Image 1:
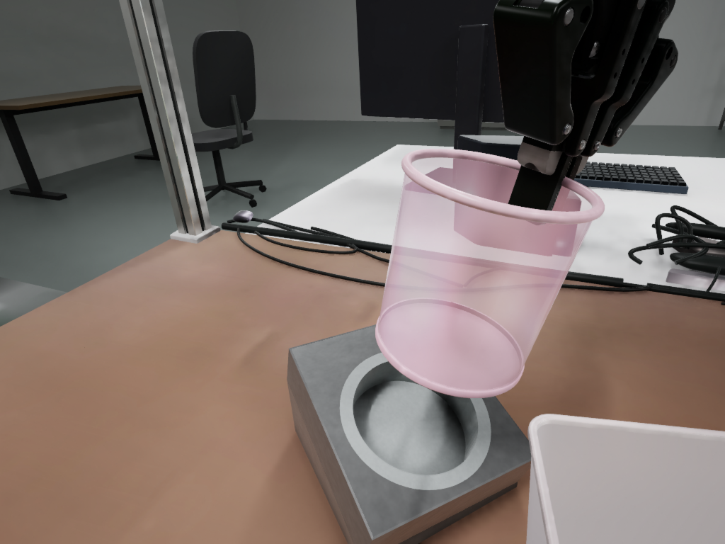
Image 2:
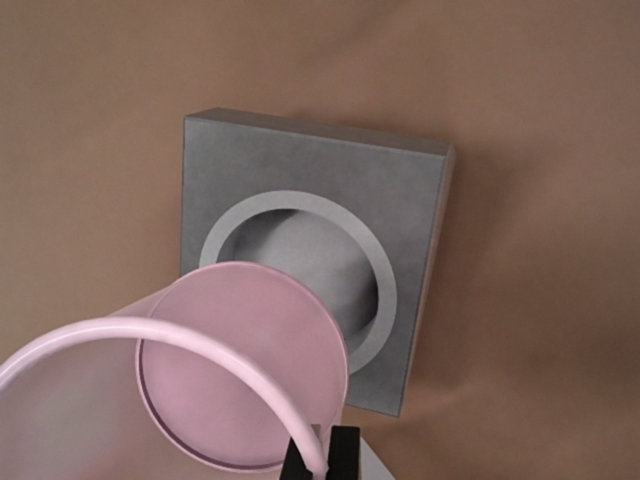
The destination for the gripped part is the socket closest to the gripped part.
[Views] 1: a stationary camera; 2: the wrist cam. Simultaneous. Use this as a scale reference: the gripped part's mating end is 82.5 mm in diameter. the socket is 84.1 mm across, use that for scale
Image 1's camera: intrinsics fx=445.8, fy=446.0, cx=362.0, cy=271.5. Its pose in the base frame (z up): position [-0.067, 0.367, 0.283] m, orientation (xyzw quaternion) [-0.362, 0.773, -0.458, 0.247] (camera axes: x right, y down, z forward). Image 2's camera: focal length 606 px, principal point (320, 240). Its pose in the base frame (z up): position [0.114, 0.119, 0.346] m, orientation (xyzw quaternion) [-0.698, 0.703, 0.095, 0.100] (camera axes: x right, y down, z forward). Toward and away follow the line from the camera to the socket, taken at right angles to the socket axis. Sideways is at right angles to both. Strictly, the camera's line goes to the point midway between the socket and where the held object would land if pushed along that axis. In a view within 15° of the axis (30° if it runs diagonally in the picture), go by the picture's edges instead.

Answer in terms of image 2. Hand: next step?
Tilt the gripped part's back end 8° to the left and 10° toward the bottom of the picture, pivoting on its leading end. Shift the gripped part 1.3 mm to the left and 1.3 mm toward the top of the picture. Then slide it straight in.
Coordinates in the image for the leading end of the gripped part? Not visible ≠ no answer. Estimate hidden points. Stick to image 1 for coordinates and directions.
(447, 344)
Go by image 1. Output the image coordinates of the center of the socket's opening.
(415, 411)
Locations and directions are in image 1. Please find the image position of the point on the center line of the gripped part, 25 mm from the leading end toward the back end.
(459, 307)
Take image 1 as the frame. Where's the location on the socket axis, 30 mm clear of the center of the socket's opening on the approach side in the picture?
(426, 385)
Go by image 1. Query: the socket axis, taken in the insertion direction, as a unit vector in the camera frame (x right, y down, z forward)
[-0.15, 0.74, 0.66]
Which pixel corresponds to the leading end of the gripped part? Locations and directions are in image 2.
(242, 367)
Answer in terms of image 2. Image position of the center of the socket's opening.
(293, 291)
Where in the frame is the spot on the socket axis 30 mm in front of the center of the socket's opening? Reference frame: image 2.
(273, 317)
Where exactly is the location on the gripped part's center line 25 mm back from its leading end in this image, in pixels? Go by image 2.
(223, 392)
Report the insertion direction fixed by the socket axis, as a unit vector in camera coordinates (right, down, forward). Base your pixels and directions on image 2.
[0.26, -0.31, 0.92]
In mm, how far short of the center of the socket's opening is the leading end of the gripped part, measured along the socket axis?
70.9 mm
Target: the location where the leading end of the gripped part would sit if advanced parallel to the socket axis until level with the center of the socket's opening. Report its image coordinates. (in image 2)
(296, 294)
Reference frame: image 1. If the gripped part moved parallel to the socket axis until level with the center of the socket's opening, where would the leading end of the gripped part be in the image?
(418, 411)
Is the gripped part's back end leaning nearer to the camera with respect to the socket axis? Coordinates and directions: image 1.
No
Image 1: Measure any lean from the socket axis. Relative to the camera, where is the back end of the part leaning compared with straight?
Away from the camera
